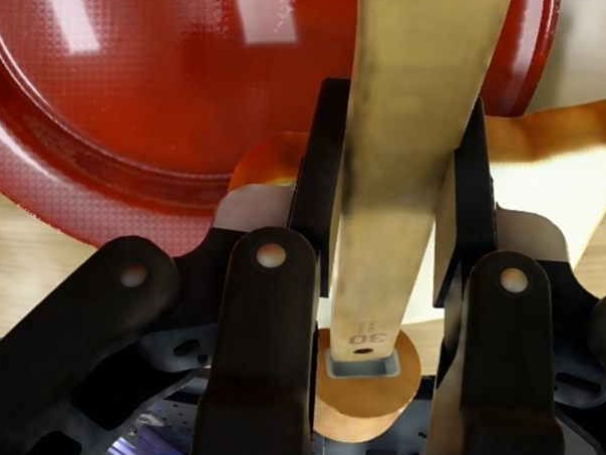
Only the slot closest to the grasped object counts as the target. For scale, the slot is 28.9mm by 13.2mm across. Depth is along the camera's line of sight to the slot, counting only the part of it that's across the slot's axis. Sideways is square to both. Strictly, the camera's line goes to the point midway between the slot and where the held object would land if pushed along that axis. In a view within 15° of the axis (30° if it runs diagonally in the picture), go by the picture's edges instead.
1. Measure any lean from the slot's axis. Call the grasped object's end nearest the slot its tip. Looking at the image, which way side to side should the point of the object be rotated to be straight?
Left
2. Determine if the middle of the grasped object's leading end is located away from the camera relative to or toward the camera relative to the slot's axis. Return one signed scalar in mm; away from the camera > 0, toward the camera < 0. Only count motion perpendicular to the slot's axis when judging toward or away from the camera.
-4.3
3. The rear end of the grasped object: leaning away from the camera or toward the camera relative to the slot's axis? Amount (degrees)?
14.9° toward
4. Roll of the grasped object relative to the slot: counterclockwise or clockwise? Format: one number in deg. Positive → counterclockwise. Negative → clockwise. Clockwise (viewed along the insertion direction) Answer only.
-1.1
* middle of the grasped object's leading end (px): [360, 352]
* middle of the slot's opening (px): [363, 362]
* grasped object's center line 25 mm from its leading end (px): [364, 333]
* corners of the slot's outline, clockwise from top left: [328, 349], [392, 348], [397, 374], [332, 376]
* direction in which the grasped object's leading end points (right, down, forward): [-0.08, 0.60, 0.80]
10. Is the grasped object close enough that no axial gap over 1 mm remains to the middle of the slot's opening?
no
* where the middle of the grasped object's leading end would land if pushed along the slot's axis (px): [353, 366]
